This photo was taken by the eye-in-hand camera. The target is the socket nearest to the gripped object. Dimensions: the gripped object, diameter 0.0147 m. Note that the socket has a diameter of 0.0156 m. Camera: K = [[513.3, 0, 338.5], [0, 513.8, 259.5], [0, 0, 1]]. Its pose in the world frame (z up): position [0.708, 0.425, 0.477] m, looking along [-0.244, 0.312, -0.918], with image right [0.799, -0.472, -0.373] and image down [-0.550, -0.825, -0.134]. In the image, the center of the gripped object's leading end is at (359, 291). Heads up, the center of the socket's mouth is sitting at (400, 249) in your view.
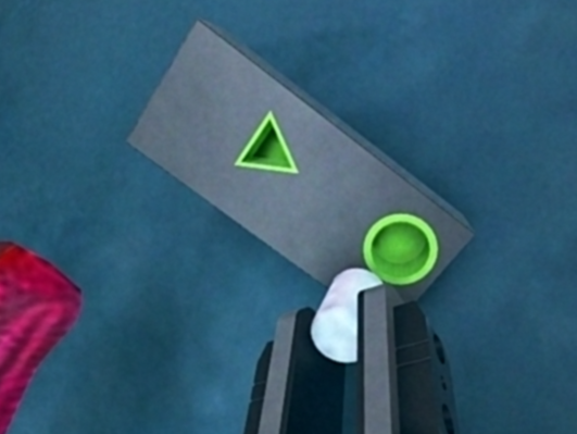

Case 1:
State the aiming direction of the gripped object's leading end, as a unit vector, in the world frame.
[0.21, 0.52, -0.83]

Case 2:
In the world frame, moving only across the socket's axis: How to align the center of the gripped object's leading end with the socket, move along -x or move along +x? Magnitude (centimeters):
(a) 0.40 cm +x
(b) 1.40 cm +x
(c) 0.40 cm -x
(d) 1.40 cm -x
b

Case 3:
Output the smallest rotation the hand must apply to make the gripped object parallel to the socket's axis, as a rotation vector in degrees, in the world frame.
[-2, 11, 6]

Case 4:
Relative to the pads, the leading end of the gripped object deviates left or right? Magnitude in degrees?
right, 1.0°

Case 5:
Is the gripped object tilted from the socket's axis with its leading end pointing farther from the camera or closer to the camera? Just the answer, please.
closer

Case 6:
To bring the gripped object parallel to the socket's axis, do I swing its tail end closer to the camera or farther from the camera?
closer

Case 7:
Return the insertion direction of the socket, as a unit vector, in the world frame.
[0.00, 0.51, -0.86]

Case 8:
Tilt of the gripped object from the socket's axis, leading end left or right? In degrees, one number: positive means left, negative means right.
-8.8

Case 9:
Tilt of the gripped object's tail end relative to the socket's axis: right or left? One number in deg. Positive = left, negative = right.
8.8

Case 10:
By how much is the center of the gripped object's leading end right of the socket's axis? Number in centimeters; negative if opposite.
-1.05

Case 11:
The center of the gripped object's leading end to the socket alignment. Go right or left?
right

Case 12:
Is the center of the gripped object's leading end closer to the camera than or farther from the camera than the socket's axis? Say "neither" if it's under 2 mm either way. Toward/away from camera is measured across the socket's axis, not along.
farther

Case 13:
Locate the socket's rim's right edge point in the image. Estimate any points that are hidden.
(430, 250)

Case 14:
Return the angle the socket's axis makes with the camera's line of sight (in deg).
16.7°

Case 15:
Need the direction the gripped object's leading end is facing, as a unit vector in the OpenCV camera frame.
[0.23, -0.44, 0.87]

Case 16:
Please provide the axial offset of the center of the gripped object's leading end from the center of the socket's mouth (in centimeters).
0.75 cm

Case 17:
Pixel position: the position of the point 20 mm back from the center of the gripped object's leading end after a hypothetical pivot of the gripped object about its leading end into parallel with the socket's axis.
(355, 324)

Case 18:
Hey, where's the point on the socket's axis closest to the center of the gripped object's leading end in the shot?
(401, 258)

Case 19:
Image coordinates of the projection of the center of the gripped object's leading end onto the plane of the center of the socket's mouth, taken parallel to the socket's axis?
(360, 281)

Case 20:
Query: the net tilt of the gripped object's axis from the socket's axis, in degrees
12.4°
